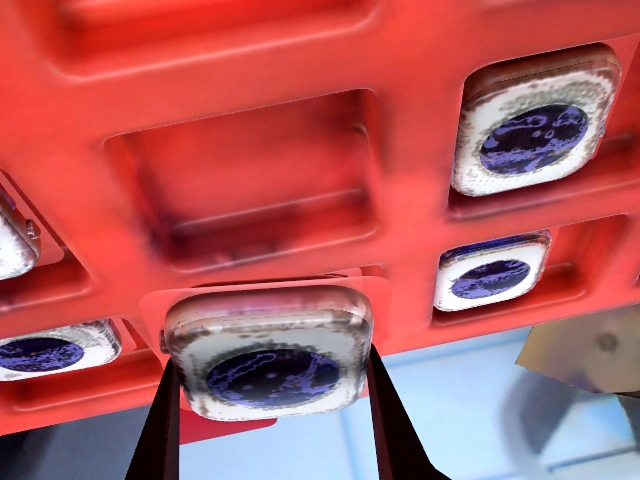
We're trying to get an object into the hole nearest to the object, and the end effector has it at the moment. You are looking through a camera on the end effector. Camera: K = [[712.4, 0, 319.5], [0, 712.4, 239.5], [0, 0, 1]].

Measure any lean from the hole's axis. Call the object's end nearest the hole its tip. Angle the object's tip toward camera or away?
toward
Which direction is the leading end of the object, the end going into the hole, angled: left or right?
right
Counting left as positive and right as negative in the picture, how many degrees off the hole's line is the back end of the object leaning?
5.9°
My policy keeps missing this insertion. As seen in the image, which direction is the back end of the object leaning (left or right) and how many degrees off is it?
Left, 5.9 degrees
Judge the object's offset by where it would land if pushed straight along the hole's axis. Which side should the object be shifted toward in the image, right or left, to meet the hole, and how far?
Right, 2.6 mm
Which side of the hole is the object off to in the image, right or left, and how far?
Left, 2.6 mm
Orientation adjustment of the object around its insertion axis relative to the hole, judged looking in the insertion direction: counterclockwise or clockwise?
counterclockwise
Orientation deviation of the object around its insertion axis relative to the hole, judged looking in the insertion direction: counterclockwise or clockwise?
clockwise
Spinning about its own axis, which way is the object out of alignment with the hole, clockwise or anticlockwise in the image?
It's out clockwise.
